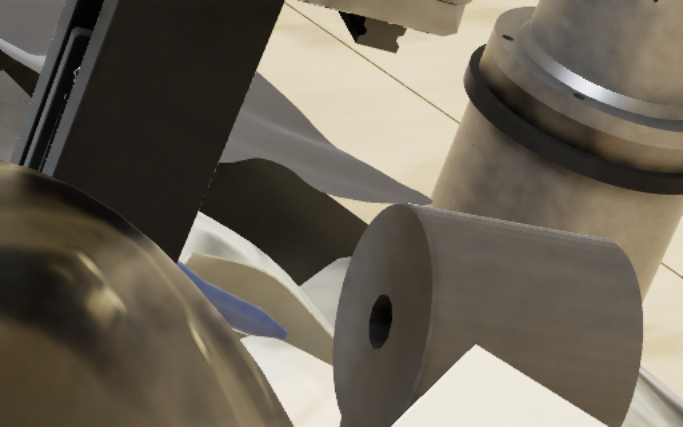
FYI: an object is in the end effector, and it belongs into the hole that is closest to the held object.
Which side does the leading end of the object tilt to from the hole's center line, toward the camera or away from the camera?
away
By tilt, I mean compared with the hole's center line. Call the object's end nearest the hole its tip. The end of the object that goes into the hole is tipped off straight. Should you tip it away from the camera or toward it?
toward
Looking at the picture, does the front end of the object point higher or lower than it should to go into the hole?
lower
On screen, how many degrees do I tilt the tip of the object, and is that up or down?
13°, up
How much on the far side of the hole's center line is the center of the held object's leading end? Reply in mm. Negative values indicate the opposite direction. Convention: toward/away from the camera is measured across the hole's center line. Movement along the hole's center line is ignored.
-3.5
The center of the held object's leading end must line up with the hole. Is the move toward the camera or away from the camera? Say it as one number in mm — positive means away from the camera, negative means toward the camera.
3.5
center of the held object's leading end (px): (284, 334)
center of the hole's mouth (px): (380, 321)
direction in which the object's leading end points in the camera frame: [0.80, 0.38, 0.46]
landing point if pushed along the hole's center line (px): (382, 350)
